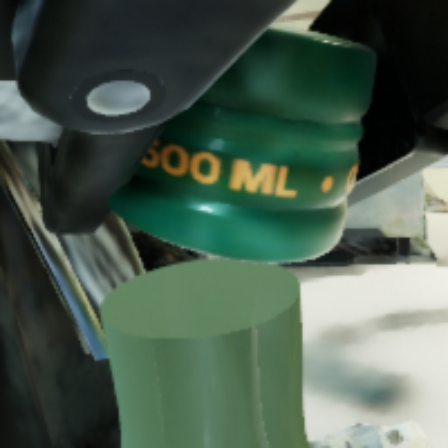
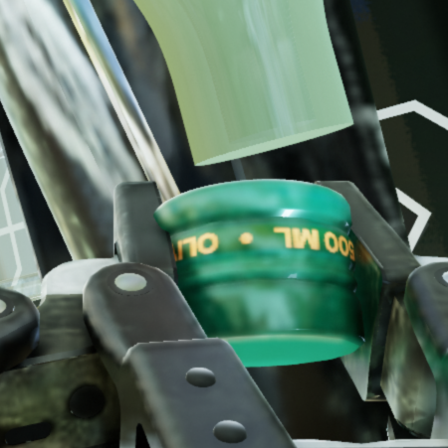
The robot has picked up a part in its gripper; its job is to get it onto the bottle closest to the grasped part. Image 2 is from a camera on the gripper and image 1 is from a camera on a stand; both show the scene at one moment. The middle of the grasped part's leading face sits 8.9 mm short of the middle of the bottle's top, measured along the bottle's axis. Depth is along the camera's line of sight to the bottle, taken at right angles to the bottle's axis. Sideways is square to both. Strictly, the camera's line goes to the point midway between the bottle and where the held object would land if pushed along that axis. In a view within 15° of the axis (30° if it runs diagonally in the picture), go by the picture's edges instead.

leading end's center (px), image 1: (219, 207)
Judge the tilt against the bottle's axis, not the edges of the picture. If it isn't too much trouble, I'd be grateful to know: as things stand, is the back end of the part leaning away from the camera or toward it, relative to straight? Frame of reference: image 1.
Toward
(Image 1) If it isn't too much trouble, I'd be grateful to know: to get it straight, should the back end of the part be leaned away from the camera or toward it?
Away
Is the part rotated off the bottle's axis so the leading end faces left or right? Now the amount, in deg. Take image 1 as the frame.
17.9° left
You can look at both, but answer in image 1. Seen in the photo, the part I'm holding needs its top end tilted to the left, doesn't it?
Yes
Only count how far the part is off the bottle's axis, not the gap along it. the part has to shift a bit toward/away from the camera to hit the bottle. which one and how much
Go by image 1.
toward, 4.9 mm
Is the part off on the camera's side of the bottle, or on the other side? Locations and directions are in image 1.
the other side
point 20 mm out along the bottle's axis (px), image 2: (305, 267)
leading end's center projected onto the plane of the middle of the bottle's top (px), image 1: (229, 274)
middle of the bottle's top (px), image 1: (199, 292)
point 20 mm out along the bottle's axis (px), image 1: (168, 127)
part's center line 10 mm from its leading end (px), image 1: (231, 129)
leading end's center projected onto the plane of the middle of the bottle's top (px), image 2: (234, 155)
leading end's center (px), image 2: (248, 209)
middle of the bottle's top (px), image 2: (272, 145)
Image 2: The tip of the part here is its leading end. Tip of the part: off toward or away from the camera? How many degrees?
Away, 17.9°
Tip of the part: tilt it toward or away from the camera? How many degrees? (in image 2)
Toward, 17.9°
